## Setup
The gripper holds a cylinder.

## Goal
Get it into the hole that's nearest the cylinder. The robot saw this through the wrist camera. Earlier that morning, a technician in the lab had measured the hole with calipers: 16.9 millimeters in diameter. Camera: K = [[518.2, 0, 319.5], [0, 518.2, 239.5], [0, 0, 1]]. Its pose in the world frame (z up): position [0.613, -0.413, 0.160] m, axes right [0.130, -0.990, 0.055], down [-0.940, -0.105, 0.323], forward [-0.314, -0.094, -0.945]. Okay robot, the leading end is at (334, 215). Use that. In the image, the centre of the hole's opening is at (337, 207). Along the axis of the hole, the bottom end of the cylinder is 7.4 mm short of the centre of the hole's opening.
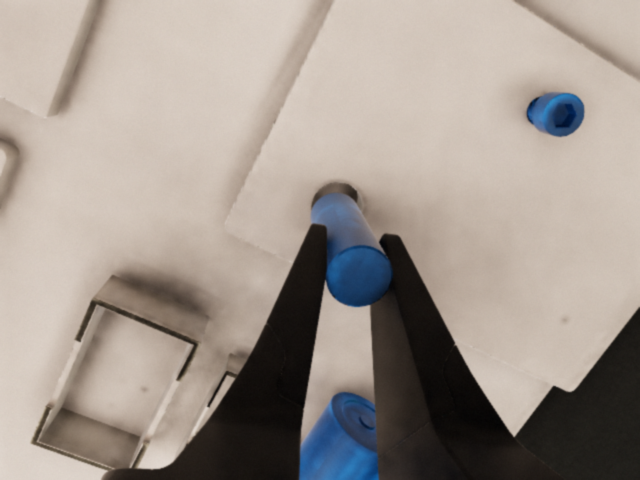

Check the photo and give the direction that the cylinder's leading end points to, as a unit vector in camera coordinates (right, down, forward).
[-0.09, -0.34, 0.94]
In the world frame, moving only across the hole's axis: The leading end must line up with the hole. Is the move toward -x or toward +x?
+x
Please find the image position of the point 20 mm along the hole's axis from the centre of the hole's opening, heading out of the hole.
(343, 225)
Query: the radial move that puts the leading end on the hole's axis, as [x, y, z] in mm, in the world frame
[0.9, -1.3, 0.0]
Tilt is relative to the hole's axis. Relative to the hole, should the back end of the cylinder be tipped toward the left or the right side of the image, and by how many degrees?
Toward the left side, 2 degrees
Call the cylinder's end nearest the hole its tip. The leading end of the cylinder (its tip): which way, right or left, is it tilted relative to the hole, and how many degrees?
Left, 2°
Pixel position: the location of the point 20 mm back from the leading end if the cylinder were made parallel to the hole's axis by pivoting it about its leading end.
(340, 235)
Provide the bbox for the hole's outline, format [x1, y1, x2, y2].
[311, 182, 362, 231]
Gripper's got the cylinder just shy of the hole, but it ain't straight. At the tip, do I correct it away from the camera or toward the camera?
Away
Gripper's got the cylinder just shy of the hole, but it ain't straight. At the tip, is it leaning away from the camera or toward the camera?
Toward
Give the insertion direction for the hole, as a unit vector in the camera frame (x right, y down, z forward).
[-0.05, -0.32, 0.94]
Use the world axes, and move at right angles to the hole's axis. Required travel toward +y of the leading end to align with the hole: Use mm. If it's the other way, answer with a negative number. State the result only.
-1
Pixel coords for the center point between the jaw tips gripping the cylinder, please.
(346, 238)
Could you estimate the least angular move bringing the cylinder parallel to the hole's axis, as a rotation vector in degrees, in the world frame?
[-2, 1, 0]
